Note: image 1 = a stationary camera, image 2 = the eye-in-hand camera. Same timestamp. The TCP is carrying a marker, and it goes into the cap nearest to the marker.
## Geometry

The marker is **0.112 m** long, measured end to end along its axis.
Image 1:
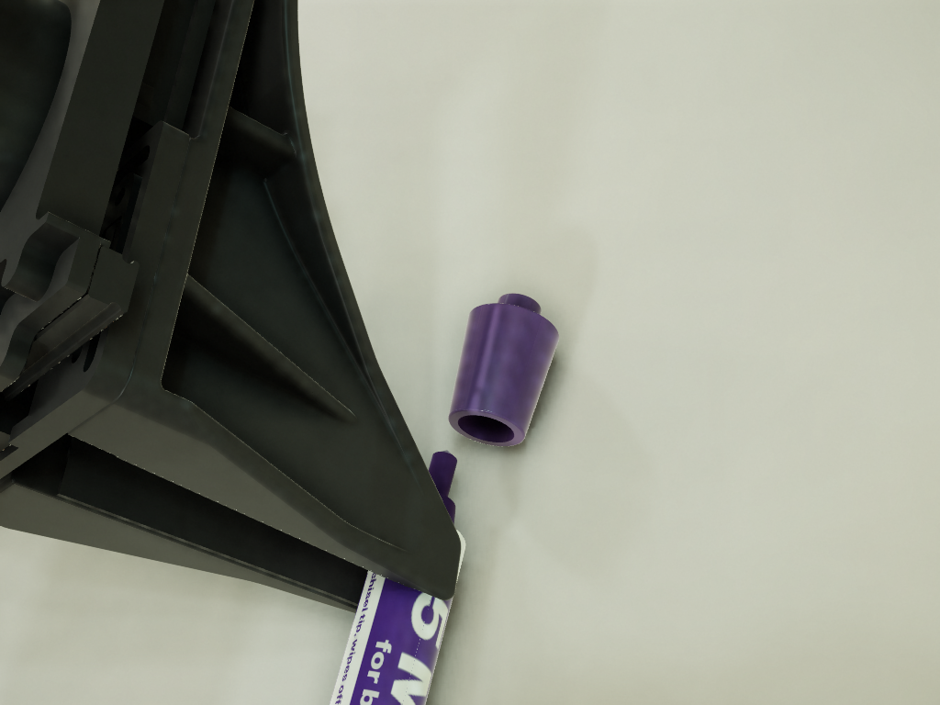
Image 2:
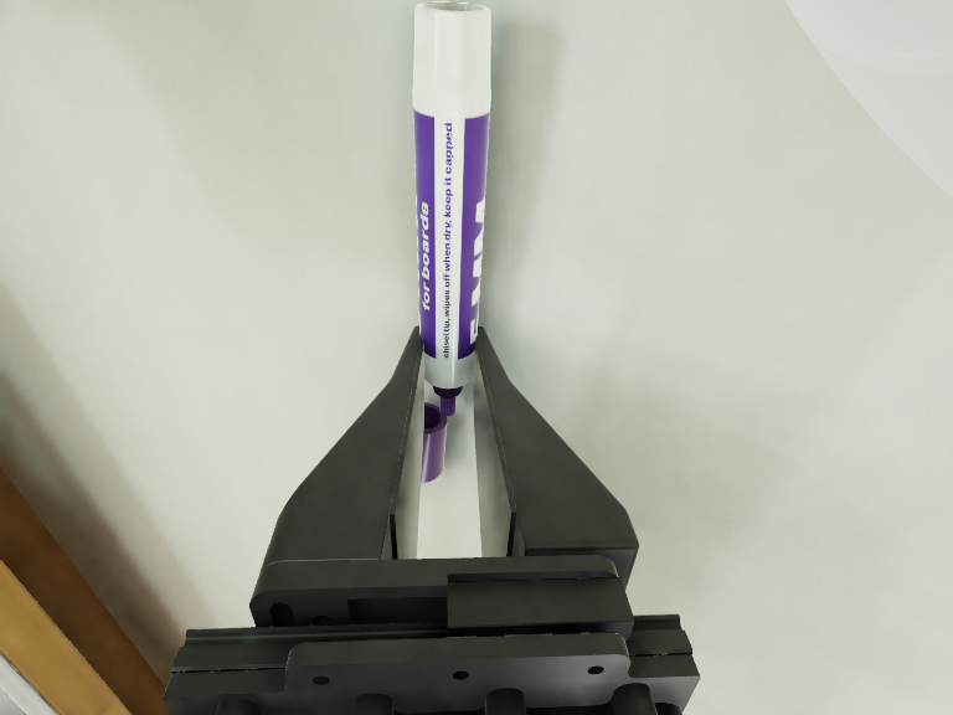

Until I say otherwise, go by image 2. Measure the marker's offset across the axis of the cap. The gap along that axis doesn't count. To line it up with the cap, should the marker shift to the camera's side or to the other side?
the other side
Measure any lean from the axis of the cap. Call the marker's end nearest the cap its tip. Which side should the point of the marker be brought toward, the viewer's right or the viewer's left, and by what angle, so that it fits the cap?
The viewer's left, 6°
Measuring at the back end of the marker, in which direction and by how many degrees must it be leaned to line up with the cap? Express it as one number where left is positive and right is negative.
-6°
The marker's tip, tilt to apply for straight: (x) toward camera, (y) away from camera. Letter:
x
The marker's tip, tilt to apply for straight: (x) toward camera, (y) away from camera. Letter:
x
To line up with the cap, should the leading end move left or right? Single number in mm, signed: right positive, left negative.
-7
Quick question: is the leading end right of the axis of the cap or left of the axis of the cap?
Right
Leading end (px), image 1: [447, 450]
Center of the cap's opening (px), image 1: [486, 428]
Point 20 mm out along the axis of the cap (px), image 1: [460, 523]
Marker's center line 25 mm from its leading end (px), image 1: [416, 562]
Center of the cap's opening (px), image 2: [424, 416]
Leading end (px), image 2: [447, 414]
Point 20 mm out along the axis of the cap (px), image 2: [431, 370]
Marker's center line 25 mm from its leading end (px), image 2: [448, 356]
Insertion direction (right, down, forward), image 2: [-0.16, 0.80, 0.58]
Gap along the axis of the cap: 4 mm
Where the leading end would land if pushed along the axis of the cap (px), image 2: [445, 424]
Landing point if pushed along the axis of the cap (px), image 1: [452, 429]
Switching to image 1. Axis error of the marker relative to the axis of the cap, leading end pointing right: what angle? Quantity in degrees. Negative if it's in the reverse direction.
0
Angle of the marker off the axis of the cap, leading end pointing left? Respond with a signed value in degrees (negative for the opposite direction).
0
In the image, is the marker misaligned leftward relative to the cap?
Yes
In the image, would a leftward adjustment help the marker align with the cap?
No
